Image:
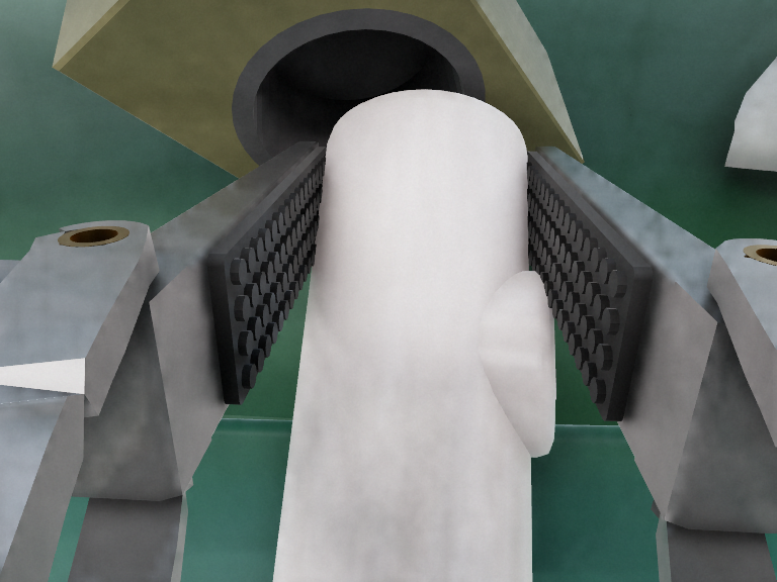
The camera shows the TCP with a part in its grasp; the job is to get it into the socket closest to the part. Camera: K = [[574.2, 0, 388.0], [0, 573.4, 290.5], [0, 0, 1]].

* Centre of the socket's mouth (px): [361, 120]
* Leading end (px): [426, 147]
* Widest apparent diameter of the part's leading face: 191 px
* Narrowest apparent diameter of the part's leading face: 110 px
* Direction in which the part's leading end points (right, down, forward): [0.07, -0.94, 0.33]
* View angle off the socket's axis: 46 degrees
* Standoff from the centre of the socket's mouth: 4.4 mm
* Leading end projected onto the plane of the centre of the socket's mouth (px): [423, 133]
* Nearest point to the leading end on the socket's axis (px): [362, 135]
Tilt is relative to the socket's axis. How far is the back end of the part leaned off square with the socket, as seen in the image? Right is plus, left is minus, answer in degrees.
-11°
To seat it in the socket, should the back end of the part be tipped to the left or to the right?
right
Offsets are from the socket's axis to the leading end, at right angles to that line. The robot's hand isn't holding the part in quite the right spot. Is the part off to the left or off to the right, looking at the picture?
It's off to the right.
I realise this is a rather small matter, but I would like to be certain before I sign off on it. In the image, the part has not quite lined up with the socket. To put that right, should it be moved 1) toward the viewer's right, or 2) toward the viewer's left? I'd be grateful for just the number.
2
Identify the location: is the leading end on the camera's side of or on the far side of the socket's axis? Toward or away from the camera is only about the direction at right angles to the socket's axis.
Far side
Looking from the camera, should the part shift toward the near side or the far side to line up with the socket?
Near side
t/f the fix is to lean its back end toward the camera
true
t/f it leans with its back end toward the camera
false
